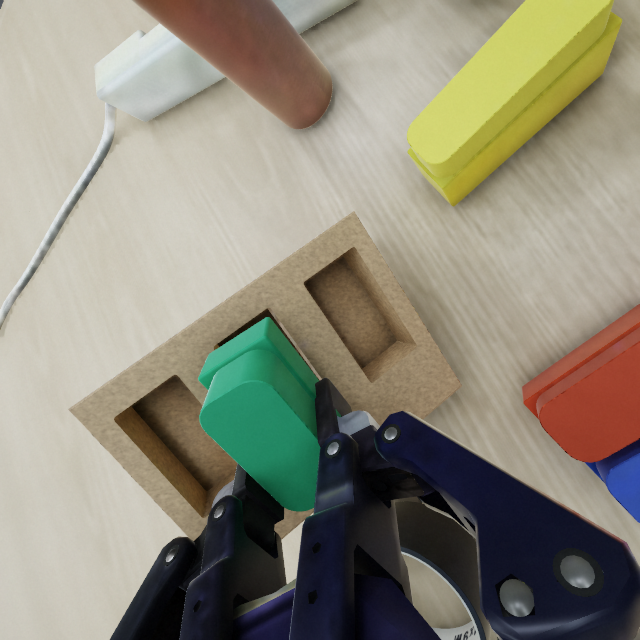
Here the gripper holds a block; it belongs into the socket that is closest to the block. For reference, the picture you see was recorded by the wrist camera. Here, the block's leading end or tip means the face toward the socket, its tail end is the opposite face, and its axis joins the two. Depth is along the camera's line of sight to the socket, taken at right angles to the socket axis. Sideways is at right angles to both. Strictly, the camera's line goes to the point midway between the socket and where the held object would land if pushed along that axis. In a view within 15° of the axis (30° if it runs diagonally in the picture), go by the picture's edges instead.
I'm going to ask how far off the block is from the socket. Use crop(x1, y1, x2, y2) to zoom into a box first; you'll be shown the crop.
crop(200, 210, 490, 500)
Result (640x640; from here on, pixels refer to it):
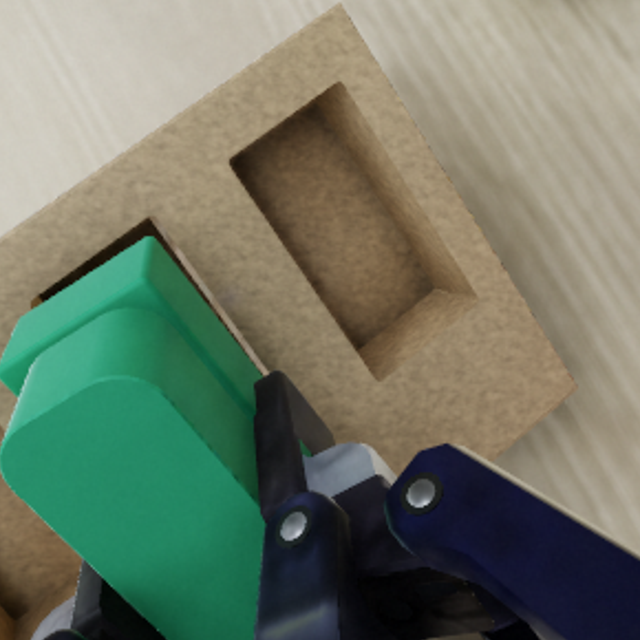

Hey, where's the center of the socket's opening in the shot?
[178, 373]

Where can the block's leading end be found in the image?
[180, 392]

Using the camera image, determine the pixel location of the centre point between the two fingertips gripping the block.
[216, 450]

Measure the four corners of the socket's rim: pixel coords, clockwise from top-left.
[26, 303], [153, 212], [314, 435], [201, 525]

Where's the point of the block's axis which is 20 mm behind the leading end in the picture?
[177, 458]

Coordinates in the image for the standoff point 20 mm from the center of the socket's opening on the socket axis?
[192, 397]

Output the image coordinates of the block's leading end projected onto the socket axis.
[188, 390]

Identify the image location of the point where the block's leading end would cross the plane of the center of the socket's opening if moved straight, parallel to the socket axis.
[170, 374]

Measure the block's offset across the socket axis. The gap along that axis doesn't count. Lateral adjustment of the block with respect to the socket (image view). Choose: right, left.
Right

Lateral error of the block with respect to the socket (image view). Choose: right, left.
Left

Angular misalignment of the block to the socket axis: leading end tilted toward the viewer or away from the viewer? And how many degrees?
13° toward

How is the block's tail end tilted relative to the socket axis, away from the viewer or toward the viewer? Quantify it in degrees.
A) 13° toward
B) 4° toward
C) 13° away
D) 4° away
C

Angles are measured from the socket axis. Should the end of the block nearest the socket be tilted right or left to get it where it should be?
left

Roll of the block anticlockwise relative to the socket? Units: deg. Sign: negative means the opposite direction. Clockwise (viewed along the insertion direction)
1

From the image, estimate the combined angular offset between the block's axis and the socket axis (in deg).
21
